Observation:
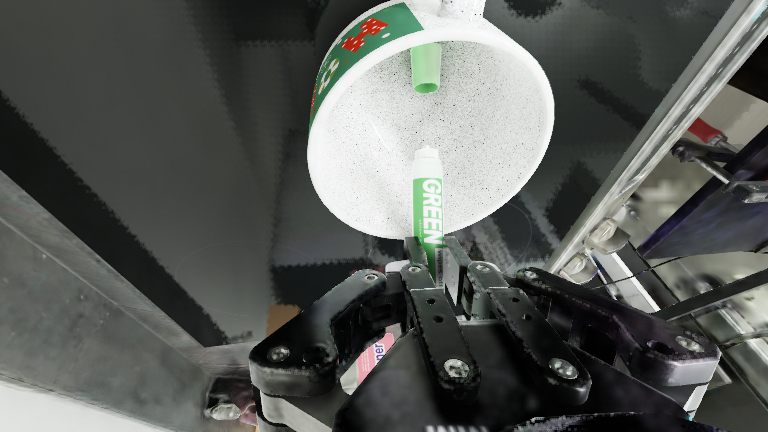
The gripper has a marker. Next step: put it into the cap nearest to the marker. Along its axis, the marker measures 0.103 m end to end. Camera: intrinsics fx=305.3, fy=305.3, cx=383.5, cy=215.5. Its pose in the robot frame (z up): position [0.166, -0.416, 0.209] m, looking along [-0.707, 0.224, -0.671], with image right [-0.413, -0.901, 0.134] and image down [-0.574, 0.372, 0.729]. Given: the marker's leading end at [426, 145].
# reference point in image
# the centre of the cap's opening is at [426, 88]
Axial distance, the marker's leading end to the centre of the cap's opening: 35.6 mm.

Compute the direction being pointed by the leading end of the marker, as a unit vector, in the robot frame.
[0.52, -0.35, -0.78]

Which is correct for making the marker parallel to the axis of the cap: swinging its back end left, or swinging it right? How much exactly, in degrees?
1° left

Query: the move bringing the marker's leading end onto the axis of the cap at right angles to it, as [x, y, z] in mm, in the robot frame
[-3.6, 0.5, -3.1]

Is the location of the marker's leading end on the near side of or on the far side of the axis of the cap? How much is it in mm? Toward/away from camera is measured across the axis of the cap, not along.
5 mm to the near side

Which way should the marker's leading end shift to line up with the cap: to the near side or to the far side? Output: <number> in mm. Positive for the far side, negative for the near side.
5

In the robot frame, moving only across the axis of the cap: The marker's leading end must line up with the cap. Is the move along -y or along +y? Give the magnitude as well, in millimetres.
1 mm +y

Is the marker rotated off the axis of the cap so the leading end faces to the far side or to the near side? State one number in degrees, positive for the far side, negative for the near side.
5

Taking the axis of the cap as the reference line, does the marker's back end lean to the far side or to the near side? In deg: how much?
5° to the near side

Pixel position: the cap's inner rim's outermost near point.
[426, 83]

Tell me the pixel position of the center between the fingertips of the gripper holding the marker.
[428, 253]

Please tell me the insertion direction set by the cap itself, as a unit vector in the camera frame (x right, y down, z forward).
[0.00, -1.00, 0.00]

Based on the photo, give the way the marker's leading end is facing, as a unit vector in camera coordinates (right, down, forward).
[0.00, -1.00, 0.08]

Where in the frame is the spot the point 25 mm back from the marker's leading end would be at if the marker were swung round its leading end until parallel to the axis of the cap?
[426, 187]

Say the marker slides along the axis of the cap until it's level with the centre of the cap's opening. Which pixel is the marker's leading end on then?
[426, 84]
